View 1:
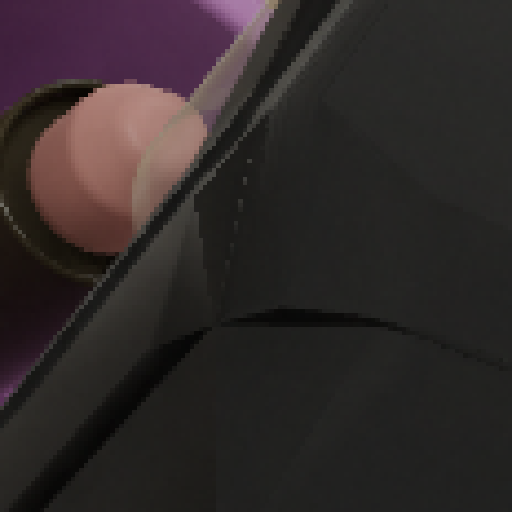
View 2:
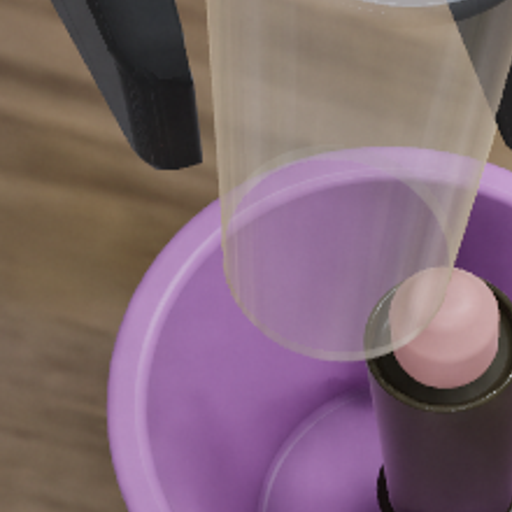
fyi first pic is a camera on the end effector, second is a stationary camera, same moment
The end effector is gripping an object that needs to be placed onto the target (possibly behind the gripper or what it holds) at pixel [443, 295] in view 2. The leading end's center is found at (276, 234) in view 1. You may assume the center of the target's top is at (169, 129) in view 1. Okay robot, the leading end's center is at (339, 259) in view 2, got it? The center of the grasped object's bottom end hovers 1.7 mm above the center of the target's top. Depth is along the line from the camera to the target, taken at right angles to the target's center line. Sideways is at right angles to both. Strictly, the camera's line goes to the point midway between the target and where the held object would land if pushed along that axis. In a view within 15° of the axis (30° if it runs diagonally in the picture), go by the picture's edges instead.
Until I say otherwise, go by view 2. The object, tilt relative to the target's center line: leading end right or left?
Left
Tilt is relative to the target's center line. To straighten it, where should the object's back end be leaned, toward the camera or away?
It should be leaned away from the camera.
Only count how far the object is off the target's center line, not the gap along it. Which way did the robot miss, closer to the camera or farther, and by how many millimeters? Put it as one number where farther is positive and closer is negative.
+3.4 mm
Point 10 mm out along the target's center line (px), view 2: (440, 244)
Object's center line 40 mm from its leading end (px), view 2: (359, 36)
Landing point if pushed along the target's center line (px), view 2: (341, 268)
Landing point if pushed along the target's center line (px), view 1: (263, 243)
